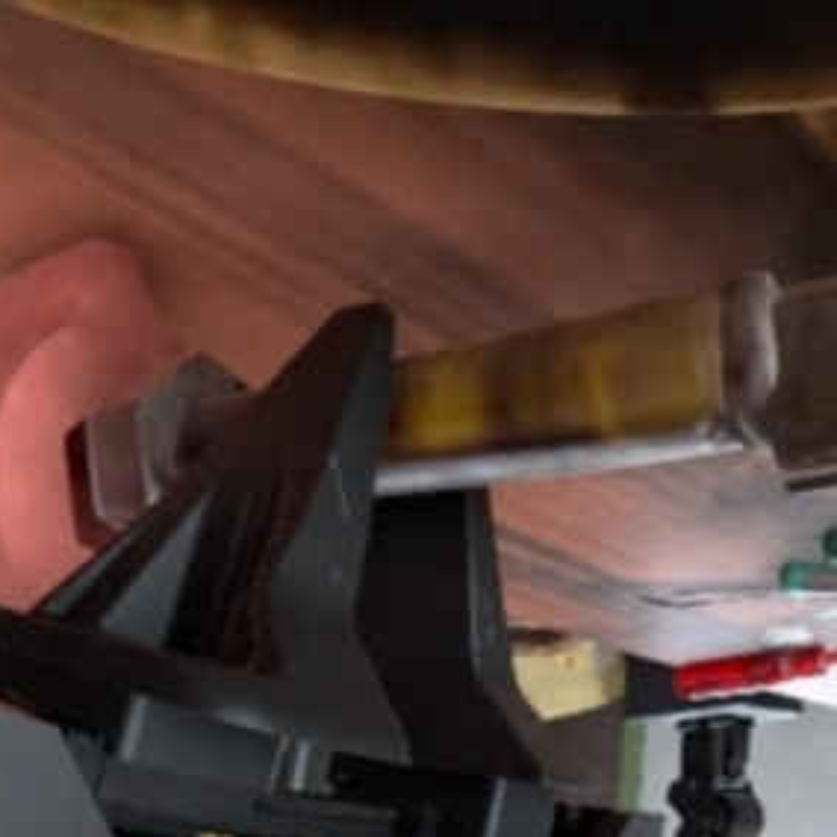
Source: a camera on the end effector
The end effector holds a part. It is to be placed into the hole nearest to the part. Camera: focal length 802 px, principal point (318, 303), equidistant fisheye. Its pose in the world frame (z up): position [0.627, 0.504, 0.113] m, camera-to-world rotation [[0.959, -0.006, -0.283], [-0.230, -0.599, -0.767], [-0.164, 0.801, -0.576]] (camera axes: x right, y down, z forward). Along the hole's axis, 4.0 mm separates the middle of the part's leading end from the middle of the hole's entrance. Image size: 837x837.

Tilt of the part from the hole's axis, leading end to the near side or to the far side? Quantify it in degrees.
Far side, 4°

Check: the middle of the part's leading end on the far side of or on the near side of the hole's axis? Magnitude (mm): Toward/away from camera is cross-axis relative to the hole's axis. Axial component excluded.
Far side, 2.7 mm

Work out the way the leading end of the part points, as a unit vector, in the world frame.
[-0.90, -0.42, -0.05]

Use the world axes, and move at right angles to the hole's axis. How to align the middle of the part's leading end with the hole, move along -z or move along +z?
+z

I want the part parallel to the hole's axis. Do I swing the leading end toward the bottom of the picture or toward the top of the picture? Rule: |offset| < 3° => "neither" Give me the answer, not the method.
neither

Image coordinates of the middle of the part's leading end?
(156, 461)

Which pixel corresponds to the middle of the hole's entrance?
(138, 481)

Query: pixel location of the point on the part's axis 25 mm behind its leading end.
(234, 450)

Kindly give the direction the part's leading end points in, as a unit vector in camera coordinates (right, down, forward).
[-0.76, 0.22, 0.61]

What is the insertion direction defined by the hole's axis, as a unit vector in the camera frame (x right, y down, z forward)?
[-0.81, 0.23, 0.55]

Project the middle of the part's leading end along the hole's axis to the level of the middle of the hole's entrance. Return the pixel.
(145, 462)

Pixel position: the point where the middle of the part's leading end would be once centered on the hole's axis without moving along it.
(150, 480)
